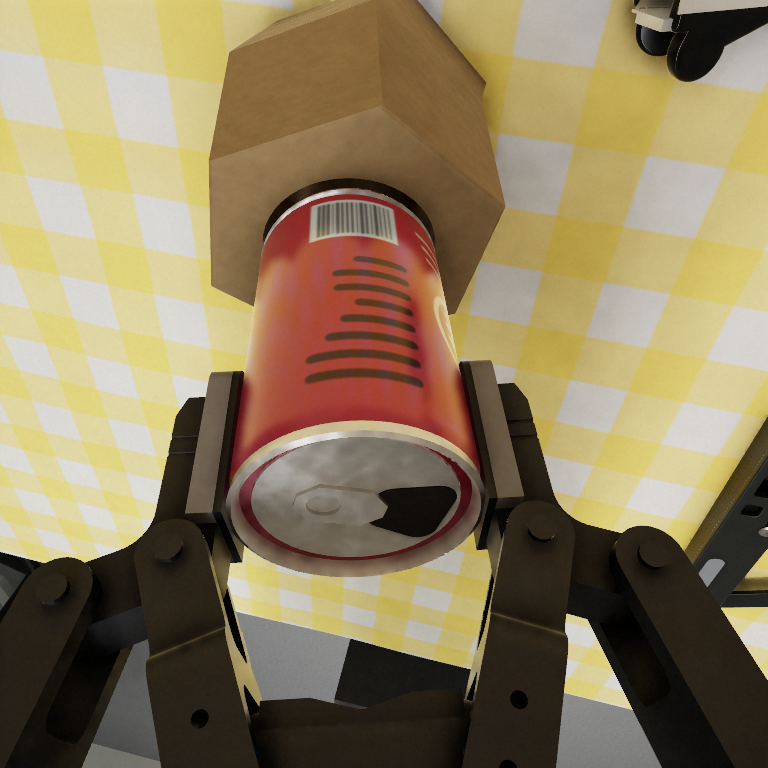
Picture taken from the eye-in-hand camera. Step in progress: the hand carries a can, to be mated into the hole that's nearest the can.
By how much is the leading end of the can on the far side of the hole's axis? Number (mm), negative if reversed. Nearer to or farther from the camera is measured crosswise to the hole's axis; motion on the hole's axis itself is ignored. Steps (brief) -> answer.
Leading end at (349, 265), hole at (349, 249)
Gap along the axis ≈ 10.3 mm
Pushed straight in, it lands at (348, 241)
Its miss has a component of 8.5 px toward the camera
Scale that way ≈ 2.45 px/mm
Offset = 8.5 / 2.45 = 3.5 mm
So: -3.5
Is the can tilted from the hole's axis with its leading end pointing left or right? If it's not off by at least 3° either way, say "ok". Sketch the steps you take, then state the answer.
Leading end at (349, 265)
50 mm back along its center line: (353, 387)
If it were straight, that would be at (351, 411)
The difference has a component of 2.5 px right
At about 4.14 px/mm, that's 2.5 / 4.14 = 0.6 mm
Its back end leans asin(0.6 / 50) = 1° that way, so its leading end points left
So: ok
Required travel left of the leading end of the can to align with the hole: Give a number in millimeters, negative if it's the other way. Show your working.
Leading end at (349, 265), hole at (349, 249)
Gap along the axis ≈ 10.3 mm
Pushed straight in, it lands at (348, 241)
Its miss has a component of 0.7 px left
Scale that way ≈ 3.29 px/mm
Offset = 0.7 / 3.29 = 0.2 mm
So: -0.2
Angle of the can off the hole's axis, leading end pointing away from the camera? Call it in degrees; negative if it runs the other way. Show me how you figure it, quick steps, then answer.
If it were straight, the can would be seen about 45° from end-on
It's seen about 34° from end-on
Its back end leans 45 - 34 = 11° toward the camera, so its leading end points away from the camera
So: 11
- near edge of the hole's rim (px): (348, 178)
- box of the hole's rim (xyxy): [263, 178, 435, 306]
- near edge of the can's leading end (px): (347, 186)
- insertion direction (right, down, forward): [-0.04, -0.83, 0.56]
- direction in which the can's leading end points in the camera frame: [-0.06, -0.71, 0.70]
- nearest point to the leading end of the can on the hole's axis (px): (350, 274)
